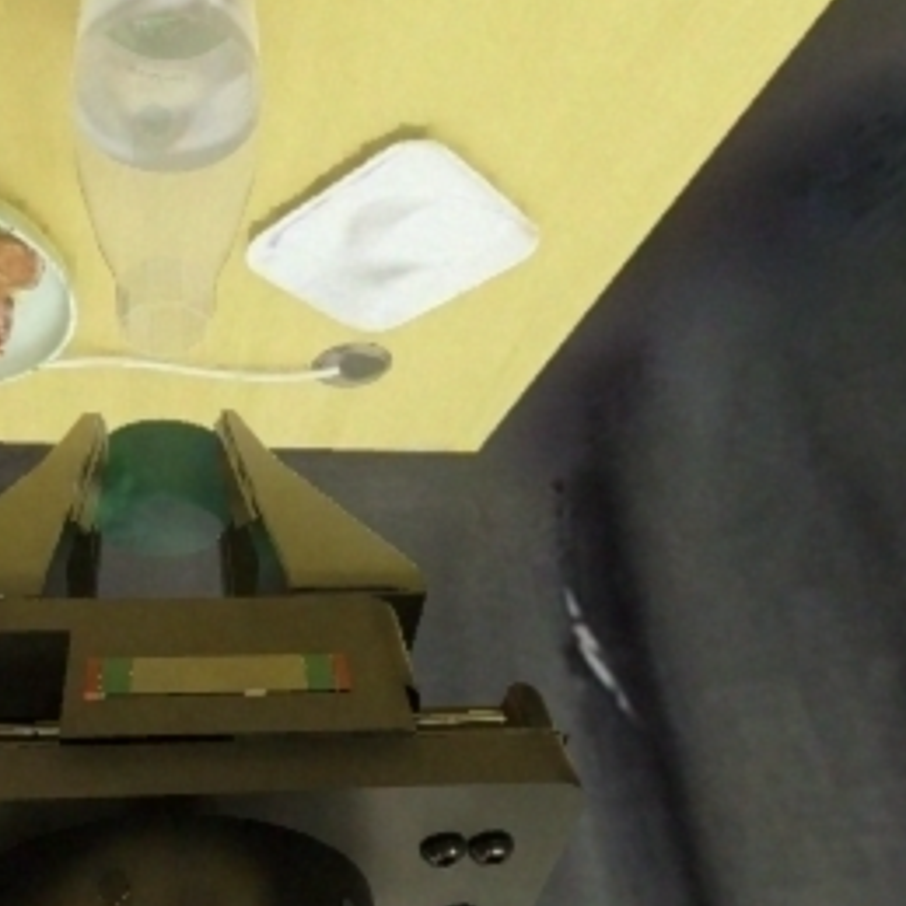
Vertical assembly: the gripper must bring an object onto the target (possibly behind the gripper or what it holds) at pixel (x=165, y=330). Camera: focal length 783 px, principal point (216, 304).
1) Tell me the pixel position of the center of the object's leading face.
(163, 455)
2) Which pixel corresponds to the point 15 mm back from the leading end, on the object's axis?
(161, 514)
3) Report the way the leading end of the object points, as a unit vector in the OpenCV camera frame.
[-0.02, -0.75, 0.66]
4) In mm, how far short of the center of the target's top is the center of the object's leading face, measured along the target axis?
32 mm
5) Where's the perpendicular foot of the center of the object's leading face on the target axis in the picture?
(164, 445)
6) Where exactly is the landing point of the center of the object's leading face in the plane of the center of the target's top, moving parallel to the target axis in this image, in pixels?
(164, 342)
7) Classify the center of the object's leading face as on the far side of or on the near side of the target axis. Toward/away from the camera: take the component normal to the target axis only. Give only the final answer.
Far side
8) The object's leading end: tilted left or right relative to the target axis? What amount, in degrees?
Right, 1 deg
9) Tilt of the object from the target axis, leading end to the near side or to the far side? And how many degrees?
Far side, 4 deg
